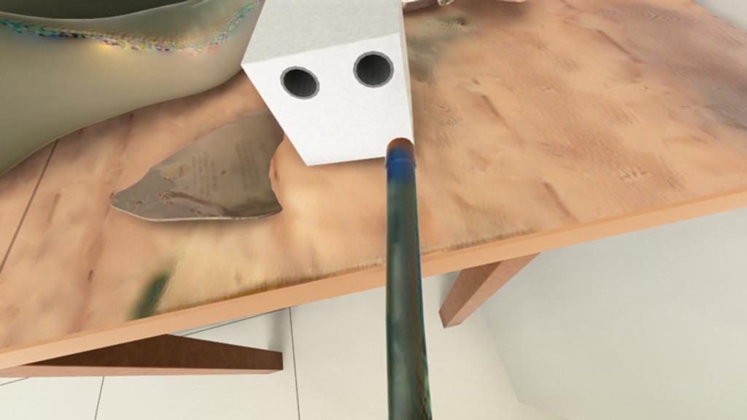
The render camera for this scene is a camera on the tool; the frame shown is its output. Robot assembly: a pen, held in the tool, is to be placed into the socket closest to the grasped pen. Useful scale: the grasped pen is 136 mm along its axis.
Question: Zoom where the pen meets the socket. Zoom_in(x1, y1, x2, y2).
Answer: zoom_in(260, 30, 520, 290)
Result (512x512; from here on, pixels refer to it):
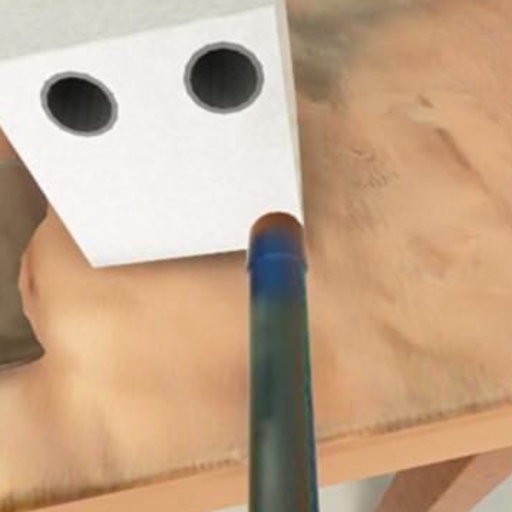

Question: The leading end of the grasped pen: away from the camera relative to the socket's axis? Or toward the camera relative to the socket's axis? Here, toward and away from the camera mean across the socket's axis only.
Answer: away
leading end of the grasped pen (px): (276, 224)
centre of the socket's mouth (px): (223, 80)
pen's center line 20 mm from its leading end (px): (279, 339)
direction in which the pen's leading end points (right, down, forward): [0.02, -0.87, 0.49]
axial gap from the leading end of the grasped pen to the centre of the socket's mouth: 31.4 mm
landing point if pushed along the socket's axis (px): (271, 89)
